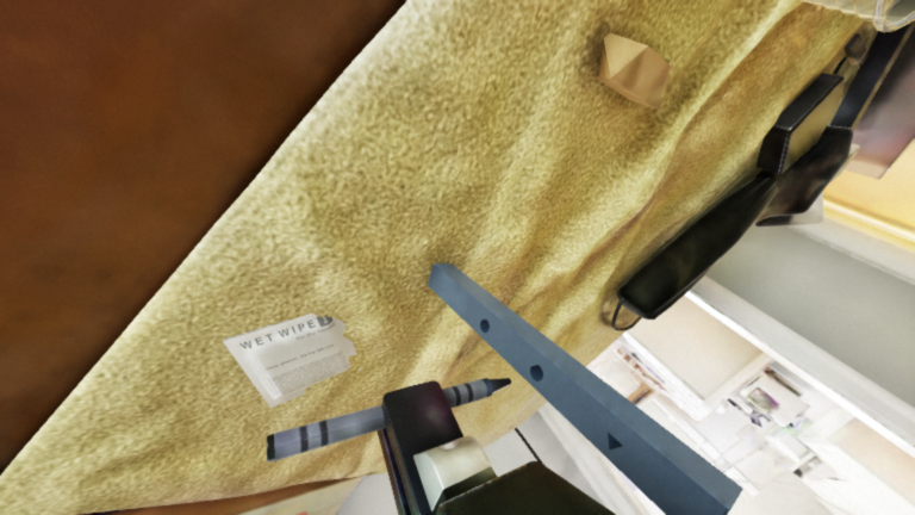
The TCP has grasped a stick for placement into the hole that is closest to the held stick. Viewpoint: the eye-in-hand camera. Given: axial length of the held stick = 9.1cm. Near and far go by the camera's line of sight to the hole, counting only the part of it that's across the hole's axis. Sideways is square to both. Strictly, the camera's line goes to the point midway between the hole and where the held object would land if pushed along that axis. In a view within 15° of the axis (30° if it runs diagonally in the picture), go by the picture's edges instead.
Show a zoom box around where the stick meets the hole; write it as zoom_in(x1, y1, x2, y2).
zoom_in(430, 320, 560, 450)
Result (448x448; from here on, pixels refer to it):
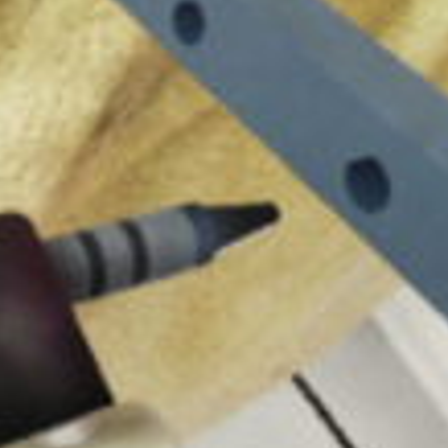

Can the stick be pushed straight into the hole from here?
No. Swing the stick's back end 8° toward the camera, pivoting on its leading end. Then slide it straight in.

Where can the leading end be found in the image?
(276, 211)

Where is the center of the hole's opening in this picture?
(367, 183)

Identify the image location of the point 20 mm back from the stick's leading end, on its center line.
(143, 249)

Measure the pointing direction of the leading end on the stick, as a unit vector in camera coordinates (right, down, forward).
[0.86, -0.03, 0.50]

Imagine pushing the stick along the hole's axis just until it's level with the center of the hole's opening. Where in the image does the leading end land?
(367, 184)

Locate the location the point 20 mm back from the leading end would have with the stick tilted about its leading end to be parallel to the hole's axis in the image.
(156, 247)
